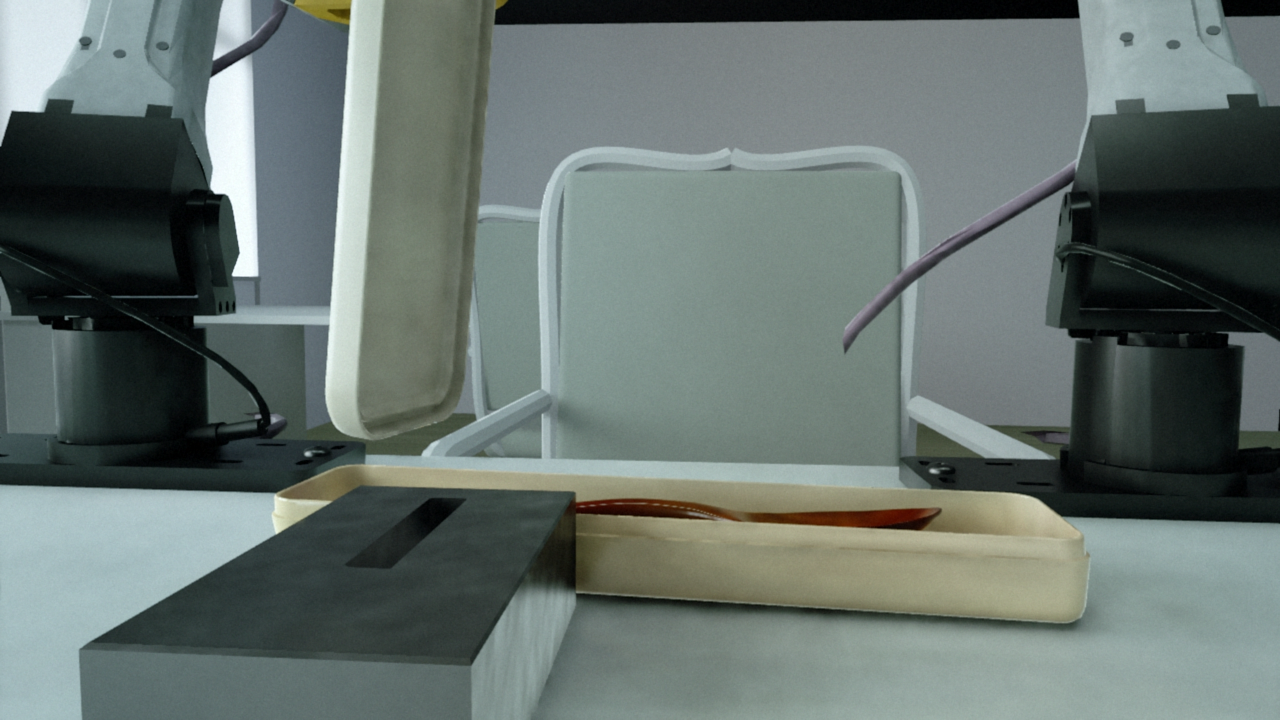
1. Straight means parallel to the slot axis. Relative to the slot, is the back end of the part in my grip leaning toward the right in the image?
Yes

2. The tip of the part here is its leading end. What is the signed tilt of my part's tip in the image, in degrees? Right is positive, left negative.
-5°

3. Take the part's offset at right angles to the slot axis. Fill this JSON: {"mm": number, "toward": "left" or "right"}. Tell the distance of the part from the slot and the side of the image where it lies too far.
{"mm": 2.7, "toward": "left"}

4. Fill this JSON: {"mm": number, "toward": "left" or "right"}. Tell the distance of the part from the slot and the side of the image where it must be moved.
{"mm": 2.7, "toward": "right"}
